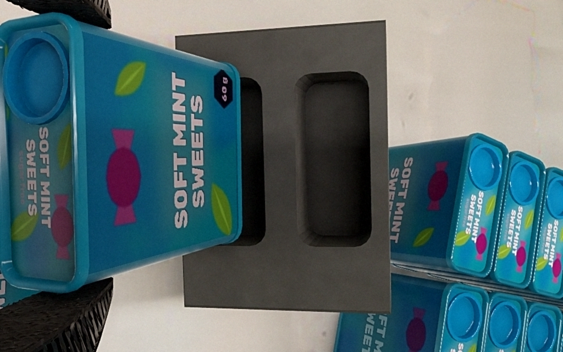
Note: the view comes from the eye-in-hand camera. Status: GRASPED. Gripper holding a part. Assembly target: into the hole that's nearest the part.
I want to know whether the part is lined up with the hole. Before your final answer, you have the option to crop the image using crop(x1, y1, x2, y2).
crop(10, 0, 330, 320)
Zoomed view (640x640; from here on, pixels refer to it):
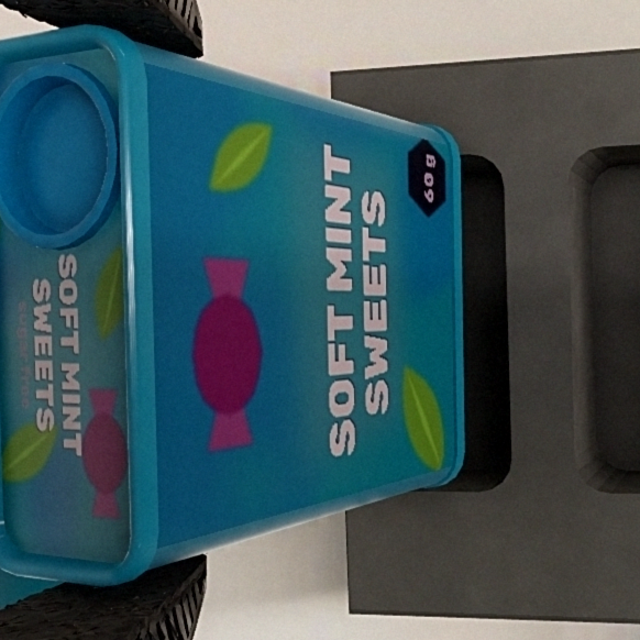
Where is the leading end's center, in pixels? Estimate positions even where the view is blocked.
(397, 307)
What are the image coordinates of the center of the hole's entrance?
(437, 325)
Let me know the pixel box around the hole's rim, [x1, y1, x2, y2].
[364, 152, 512, 492]
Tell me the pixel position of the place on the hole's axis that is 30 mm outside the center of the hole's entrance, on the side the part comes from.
(398, 328)
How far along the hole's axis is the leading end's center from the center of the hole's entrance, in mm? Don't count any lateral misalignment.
20.1 mm
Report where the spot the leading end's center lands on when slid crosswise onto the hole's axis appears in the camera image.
(412, 326)
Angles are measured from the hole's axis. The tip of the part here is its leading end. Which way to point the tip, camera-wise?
Away from the camera.
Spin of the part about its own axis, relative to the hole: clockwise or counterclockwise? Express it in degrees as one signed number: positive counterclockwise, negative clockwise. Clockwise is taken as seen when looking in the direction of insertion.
-1
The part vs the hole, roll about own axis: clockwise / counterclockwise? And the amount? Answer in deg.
Clockwise, 1 degree
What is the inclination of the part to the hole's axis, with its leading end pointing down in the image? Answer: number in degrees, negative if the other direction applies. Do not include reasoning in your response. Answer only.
1
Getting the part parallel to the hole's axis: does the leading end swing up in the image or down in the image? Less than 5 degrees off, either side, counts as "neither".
neither
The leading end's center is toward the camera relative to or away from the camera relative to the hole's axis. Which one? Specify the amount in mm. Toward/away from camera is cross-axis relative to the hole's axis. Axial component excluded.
Away, 3.6 mm
